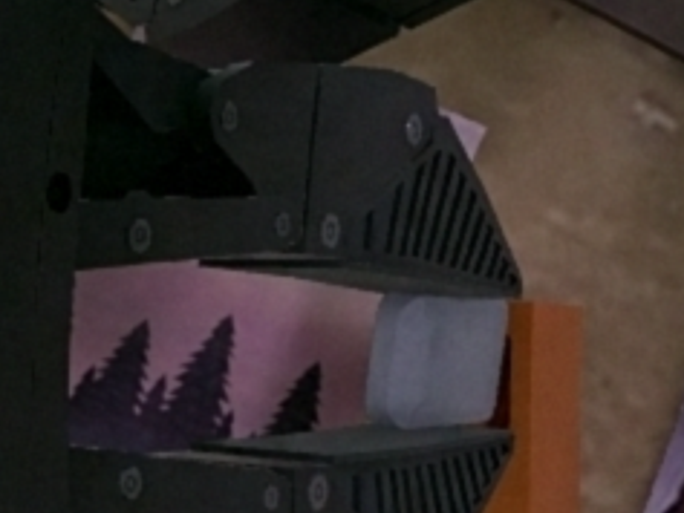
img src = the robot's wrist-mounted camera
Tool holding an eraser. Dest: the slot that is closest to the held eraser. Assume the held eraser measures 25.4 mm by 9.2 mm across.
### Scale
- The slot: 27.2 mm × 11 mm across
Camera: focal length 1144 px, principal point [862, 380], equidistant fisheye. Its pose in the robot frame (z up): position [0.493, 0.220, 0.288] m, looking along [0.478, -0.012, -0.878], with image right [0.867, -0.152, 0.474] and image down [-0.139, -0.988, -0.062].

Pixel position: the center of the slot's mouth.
[485, 399]

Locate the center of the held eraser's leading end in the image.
[482, 357]

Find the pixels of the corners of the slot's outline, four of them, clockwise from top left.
[463, 333], [511, 334], [509, 466], [461, 463]

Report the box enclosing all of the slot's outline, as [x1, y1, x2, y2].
[461, 333, 511, 466]

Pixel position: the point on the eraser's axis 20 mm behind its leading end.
[443, 359]

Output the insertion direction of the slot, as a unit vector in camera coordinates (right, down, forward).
[0.08, -0.02, 1.00]

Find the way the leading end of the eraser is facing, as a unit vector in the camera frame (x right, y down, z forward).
[0.06, -0.03, 1.00]

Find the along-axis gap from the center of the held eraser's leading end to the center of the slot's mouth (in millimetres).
0.2

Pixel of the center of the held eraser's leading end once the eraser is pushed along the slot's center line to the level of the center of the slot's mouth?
[483, 357]

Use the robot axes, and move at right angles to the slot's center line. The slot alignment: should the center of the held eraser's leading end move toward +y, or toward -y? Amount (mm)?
8.7 mm -y

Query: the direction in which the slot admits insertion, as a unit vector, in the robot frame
[0.55, 0.00, -0.84]

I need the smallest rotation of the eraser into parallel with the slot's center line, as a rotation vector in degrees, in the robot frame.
[-1, -1, 0]

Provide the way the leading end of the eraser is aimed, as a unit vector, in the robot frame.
[0.54, 0.01, -0.84]

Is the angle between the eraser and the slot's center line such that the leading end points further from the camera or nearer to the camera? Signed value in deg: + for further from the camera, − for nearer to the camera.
1

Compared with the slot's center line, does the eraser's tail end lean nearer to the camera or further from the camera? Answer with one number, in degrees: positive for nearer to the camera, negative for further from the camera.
1

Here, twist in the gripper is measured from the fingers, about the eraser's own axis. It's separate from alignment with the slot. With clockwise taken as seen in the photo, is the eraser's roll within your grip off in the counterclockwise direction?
No

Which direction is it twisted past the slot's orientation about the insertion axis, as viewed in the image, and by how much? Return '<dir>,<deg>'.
clockwise,8

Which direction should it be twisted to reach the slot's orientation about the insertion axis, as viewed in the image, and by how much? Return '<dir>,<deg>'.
counterclockwise,8
